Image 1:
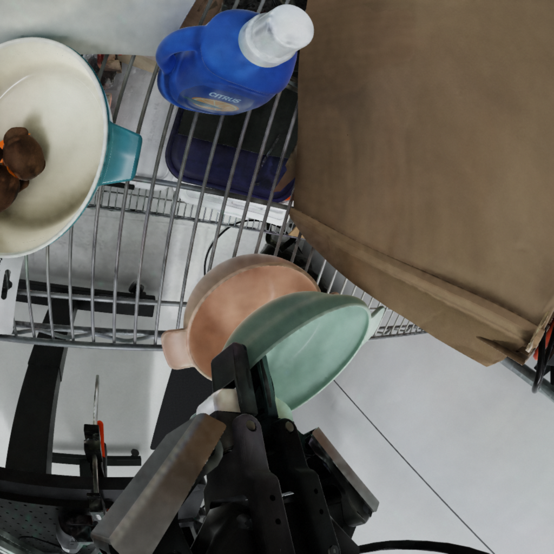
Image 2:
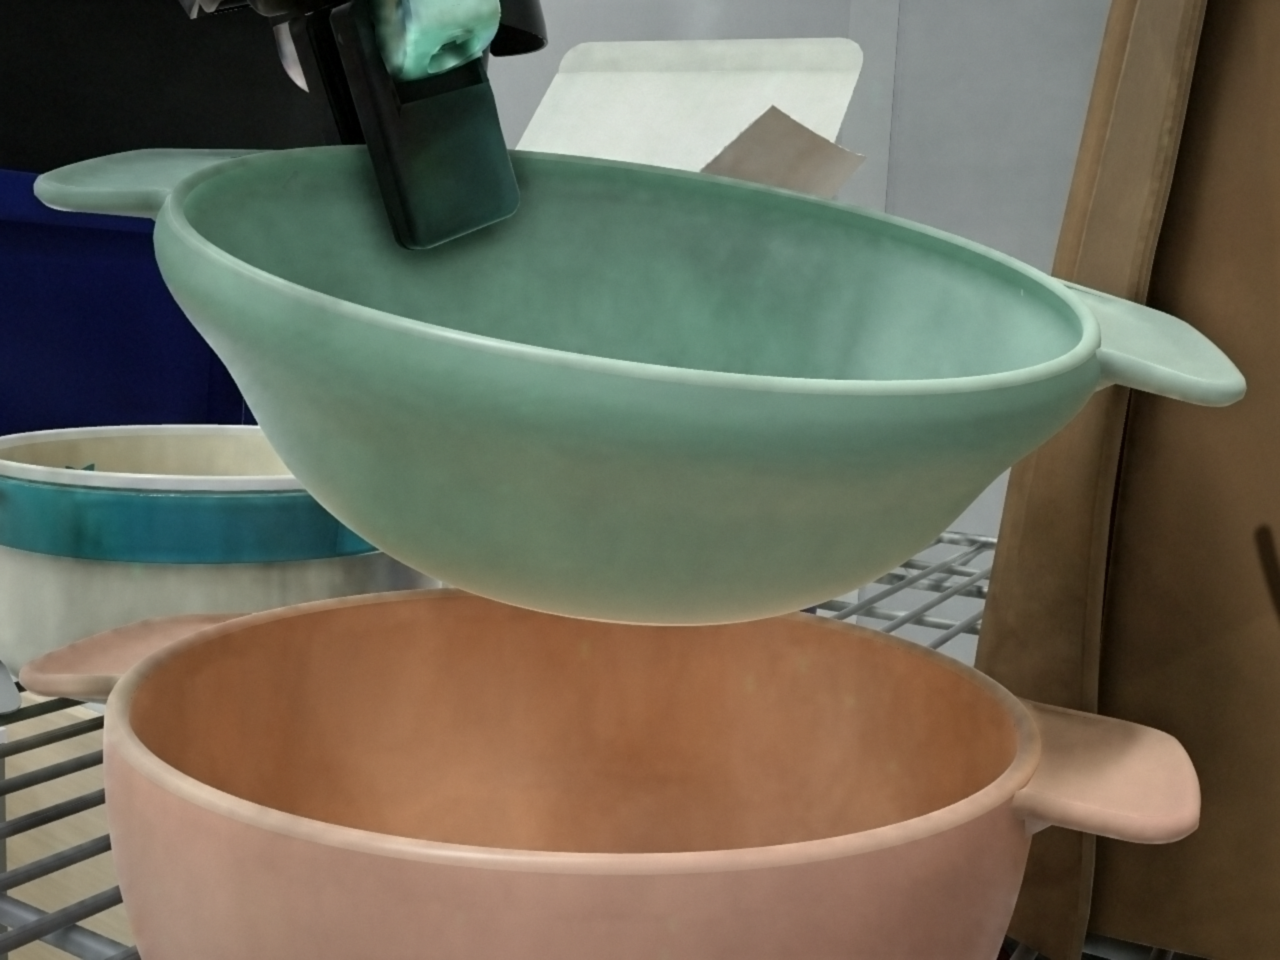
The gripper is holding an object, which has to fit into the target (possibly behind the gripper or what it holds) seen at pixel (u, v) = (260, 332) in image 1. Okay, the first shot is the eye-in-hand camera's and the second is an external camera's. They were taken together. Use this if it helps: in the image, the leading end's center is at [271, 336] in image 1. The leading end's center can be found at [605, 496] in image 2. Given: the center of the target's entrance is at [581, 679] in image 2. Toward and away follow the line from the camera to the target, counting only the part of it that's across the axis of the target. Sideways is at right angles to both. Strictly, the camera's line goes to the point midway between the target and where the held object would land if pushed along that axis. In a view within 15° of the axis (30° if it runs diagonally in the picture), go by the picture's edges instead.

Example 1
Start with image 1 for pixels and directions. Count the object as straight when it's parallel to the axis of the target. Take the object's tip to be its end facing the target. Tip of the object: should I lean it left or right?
Right.

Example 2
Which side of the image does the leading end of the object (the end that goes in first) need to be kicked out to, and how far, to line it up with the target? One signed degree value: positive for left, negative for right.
-2°

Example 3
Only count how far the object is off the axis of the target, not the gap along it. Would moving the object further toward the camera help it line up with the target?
No

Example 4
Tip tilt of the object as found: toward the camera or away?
As found, the tip is tilted 16° toward the camera.

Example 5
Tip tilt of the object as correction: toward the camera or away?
As correction, the tip should be tilted 16° away from the camera.
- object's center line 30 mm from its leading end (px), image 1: [296, 366]
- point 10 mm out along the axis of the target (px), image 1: [266, 339]
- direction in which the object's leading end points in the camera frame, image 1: [-0.55, -0.57, 0.61]
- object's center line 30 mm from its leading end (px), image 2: [633, 293]
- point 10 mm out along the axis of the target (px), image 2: [584, 607]
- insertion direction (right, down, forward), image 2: [-0.05, 0.99, 0.13]
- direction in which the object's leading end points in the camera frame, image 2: [-0.14, 0.92, 0.38]
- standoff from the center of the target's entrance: 23.3 mm
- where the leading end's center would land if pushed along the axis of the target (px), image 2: [598, 653]
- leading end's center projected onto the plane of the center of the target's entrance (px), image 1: [259, 318]

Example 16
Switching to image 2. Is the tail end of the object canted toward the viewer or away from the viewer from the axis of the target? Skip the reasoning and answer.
toward

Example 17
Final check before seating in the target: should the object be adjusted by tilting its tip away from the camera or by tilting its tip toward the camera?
It should be adjusted by tilting its tip 15° toward the camera.

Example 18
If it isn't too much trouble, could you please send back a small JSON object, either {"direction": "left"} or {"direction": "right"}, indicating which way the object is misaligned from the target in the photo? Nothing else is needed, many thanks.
{"direction": "right"}

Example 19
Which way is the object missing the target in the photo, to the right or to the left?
It's missing it to the right.
